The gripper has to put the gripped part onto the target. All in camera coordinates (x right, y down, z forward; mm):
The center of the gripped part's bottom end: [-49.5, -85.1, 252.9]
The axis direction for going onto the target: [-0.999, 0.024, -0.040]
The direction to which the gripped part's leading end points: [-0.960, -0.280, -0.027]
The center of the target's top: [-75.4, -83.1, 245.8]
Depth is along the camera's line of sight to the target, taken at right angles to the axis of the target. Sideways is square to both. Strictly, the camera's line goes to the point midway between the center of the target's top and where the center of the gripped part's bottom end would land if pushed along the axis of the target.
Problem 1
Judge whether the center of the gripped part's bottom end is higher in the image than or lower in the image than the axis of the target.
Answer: lower

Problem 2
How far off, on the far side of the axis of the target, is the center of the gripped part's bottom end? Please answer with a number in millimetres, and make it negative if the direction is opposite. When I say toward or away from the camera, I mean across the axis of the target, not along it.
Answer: 6.2

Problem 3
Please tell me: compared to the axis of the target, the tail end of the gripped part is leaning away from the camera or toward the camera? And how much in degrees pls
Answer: 6 deg toward

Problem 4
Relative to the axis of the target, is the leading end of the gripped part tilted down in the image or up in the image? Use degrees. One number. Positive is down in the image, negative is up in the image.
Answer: -16
